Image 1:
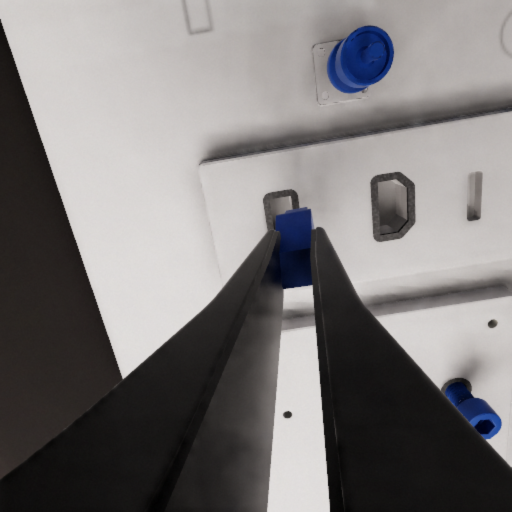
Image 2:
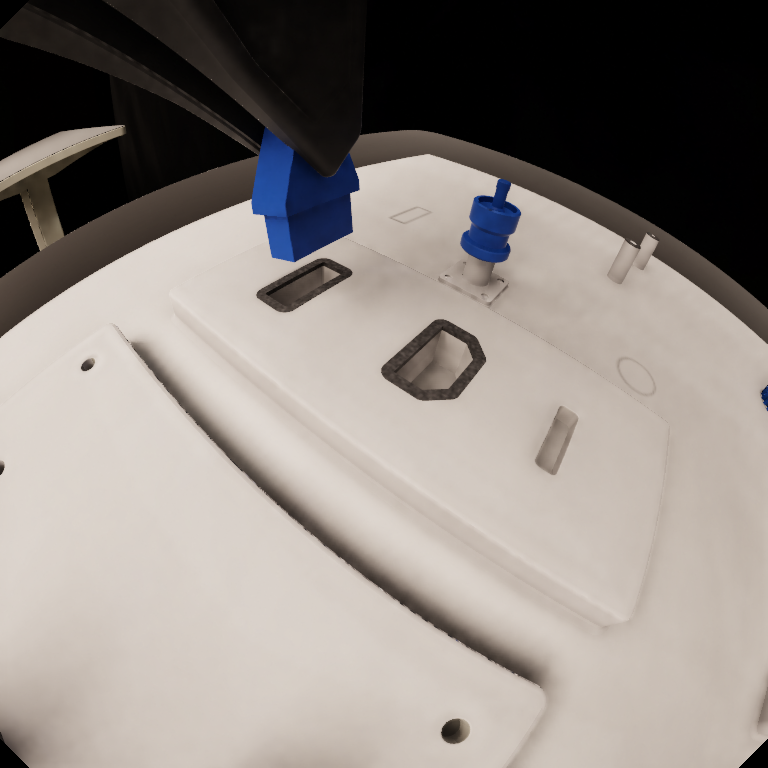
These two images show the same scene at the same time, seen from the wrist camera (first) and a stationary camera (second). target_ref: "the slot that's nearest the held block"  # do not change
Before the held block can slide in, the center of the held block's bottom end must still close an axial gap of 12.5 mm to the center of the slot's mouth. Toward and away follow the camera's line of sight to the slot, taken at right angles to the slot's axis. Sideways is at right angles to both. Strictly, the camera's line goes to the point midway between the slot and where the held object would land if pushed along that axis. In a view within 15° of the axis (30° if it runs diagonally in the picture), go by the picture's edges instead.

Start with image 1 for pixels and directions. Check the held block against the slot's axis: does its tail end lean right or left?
Left
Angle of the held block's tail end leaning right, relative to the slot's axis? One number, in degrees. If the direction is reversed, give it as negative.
-10
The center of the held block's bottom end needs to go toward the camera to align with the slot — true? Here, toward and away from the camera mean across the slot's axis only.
Yes
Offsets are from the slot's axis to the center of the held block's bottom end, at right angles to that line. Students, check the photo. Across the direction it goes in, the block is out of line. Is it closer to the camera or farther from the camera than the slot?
Farther
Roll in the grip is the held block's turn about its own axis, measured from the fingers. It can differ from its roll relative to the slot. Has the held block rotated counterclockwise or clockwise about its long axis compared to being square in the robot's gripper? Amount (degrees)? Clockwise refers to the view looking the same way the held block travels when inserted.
Counterclockwise, 7 degrees
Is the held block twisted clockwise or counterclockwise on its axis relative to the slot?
Counterclockwise
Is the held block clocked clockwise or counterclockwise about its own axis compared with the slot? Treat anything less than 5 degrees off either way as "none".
none
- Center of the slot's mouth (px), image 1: (284, 225)
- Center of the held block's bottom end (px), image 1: (301, 237)
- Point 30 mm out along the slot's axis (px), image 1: (294, 253)
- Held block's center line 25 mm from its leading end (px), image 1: (297, 267)
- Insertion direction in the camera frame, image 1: [-0.02, -0.33, 0.95]
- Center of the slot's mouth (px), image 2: (305, 282)
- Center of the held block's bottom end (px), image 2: (314, 243)
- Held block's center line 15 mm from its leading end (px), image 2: (305, 174)
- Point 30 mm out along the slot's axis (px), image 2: (306, 158)
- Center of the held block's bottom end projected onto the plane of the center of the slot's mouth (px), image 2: (314, 291)
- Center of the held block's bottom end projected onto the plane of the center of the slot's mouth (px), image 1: (296, 227)
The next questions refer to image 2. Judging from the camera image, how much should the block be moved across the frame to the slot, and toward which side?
1.9 mm toward the left
